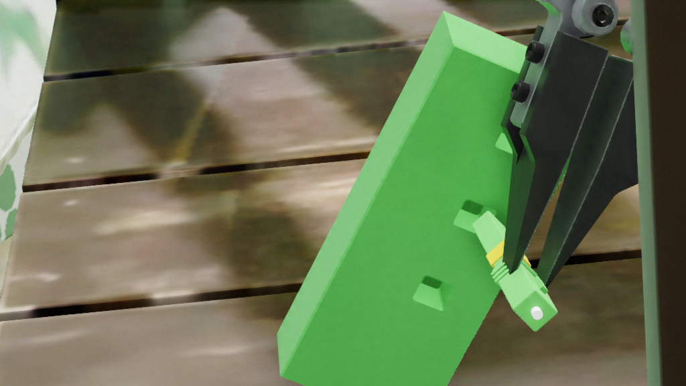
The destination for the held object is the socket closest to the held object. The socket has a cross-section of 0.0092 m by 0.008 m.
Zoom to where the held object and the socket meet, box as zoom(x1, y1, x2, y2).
zoom(440, 170, 560, 290)
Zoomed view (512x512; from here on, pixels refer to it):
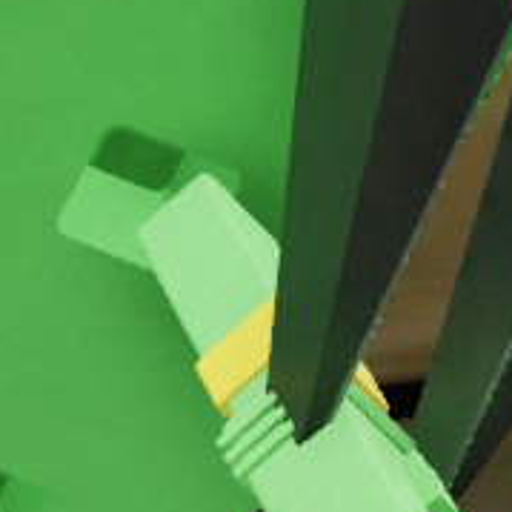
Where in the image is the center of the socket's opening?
x=149, y=202
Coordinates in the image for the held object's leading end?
x=204, y=237
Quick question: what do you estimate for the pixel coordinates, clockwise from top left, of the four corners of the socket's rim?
x=110, y=120, x=246, y=175, x=187, y=284, x=51, y=230
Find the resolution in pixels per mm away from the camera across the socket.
14.9
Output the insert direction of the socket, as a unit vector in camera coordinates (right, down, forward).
[-0.06, -0.43, 0.90]
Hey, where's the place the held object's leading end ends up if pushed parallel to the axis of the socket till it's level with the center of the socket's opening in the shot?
x=199, y=219
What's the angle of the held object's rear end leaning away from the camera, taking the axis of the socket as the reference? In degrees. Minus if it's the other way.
-0.6
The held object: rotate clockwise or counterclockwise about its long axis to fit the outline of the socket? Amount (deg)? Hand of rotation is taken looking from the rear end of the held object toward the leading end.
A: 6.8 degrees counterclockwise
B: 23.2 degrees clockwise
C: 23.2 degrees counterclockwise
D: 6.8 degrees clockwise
C
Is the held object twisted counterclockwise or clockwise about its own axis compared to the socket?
clockwise
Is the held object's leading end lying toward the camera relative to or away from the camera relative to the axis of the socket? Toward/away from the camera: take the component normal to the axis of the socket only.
away
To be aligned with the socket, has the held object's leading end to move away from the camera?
no
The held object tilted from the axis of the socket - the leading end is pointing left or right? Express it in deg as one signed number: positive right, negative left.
-6.2
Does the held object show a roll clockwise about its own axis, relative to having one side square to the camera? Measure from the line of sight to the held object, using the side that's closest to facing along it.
no
